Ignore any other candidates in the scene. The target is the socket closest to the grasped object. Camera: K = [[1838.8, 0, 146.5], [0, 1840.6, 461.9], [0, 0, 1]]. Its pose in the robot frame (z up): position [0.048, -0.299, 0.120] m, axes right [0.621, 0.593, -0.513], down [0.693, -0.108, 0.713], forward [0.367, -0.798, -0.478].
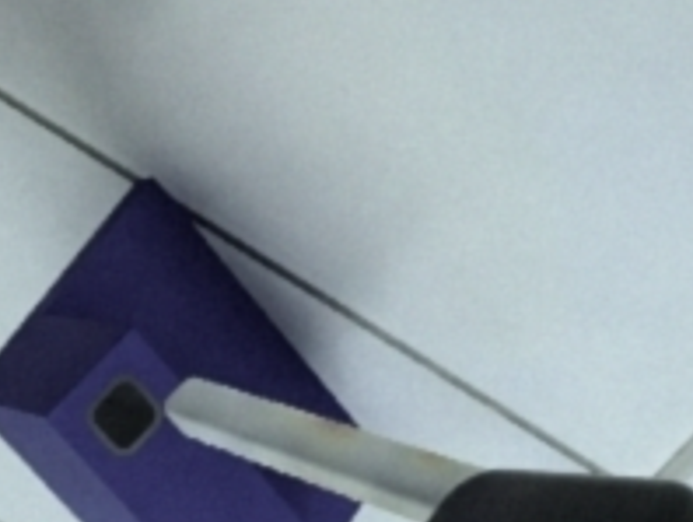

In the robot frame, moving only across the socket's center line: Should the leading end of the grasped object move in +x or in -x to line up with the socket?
+x
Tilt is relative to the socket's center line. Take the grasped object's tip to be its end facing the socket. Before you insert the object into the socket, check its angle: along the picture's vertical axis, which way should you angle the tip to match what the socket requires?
Down
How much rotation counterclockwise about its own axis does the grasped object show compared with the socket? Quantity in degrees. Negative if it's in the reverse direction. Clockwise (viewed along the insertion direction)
0
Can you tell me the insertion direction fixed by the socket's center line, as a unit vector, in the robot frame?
[0.00, -0.95, -0.31]
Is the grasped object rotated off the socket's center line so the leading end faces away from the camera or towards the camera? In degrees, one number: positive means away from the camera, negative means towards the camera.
6
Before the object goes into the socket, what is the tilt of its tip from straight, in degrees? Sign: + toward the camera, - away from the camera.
-6°
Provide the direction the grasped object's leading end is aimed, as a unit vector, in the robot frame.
[0.06, -0.91, -0.40]
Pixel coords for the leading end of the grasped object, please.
[192, 406]
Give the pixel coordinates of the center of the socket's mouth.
[124, 415]
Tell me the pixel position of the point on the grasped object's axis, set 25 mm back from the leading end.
[286, 439]
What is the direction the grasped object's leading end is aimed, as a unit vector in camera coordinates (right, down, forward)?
[-0.30, -0.14, 0.94]
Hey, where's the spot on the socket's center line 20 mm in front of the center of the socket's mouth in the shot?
[207, 434]
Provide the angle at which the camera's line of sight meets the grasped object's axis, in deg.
20
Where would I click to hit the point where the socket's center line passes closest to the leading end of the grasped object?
[190, 430]
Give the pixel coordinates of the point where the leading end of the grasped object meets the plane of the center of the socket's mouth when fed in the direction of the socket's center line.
[126, 393]
